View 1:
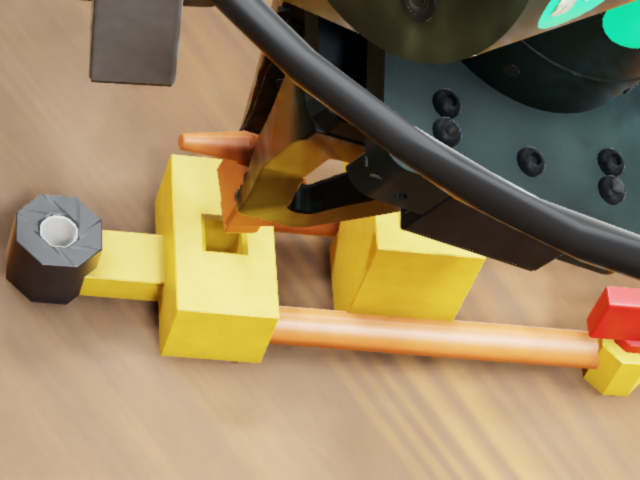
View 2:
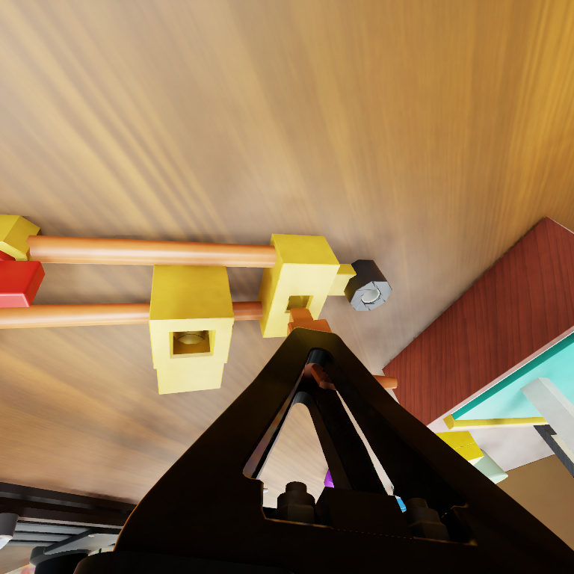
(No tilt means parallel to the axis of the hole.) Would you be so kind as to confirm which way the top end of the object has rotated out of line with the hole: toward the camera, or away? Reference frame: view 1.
Toward

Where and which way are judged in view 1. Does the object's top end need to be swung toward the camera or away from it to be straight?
The top end needs to be swung away from the camera.

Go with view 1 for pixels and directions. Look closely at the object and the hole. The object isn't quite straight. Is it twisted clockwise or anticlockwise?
anticlockwise

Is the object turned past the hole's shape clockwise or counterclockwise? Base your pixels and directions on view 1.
counterclockwise

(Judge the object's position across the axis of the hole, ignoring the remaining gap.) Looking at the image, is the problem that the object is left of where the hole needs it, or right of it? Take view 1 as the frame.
It's right of it.

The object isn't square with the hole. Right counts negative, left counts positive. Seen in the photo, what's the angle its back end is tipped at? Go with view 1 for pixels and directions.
-6°

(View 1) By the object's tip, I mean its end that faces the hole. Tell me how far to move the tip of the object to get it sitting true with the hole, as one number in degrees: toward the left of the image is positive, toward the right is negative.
-6°

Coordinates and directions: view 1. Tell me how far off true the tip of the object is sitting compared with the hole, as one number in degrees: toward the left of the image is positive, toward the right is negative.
6°

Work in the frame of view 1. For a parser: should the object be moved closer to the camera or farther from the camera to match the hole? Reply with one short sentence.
It should be moved closer to the camera.
